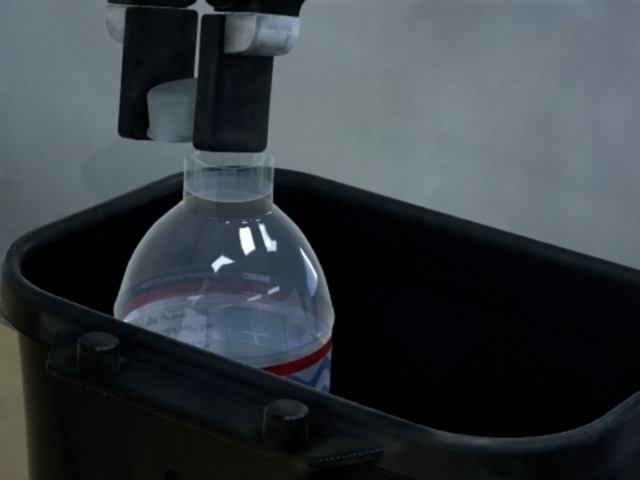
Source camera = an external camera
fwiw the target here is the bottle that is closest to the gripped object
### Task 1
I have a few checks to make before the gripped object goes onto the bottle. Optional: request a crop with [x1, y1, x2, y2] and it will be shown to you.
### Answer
[100, 30, 330, 260]
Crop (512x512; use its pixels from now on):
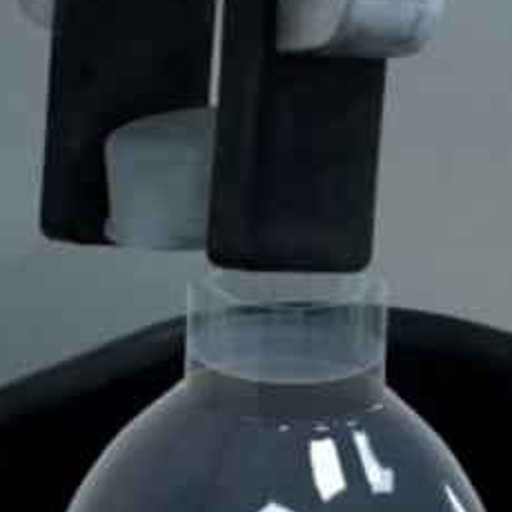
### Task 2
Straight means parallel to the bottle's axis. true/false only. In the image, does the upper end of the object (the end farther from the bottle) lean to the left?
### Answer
true
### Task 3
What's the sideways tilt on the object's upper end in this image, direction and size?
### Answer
Left, 7.6°
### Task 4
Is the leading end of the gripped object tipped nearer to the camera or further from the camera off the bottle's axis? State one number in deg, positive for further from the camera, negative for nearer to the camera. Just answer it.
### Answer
-5.4
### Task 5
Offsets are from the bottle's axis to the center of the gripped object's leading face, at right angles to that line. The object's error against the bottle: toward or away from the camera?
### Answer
Toward
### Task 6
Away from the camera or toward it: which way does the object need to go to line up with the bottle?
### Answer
away
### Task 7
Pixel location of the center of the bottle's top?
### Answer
(288, 282)
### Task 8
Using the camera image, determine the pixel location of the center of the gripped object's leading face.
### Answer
(222, 222)
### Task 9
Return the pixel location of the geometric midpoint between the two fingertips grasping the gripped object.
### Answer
(202, 257)
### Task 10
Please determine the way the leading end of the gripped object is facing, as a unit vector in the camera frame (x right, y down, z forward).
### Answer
[0.09, 0.96, 0.28]
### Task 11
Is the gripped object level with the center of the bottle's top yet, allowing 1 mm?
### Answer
No
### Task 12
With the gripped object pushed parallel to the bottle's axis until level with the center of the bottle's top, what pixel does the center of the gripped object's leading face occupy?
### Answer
(220, 295)
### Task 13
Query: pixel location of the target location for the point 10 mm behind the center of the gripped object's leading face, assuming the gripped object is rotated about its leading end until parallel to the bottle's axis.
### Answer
(224, 145)
